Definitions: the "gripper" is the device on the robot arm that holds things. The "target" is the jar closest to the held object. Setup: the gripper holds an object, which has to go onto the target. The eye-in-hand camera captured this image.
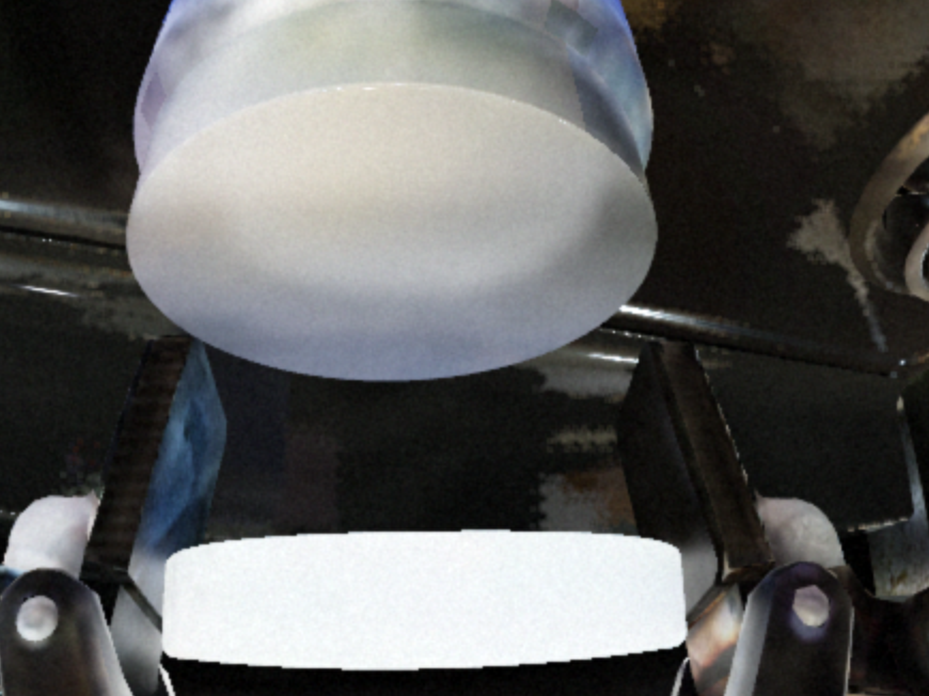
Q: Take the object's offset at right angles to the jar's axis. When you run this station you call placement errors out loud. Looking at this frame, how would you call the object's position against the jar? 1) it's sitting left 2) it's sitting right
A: 2

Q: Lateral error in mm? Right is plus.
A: 3 mm

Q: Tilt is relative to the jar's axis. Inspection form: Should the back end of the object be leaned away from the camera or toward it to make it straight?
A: The back end should be leaned 4° away from the camera.

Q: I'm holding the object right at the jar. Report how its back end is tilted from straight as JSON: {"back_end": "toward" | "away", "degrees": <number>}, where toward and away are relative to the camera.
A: {"back_end": "toward", "degrees": 4}

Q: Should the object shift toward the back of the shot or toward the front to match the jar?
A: Toward the front

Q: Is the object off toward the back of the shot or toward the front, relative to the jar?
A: Toward the back
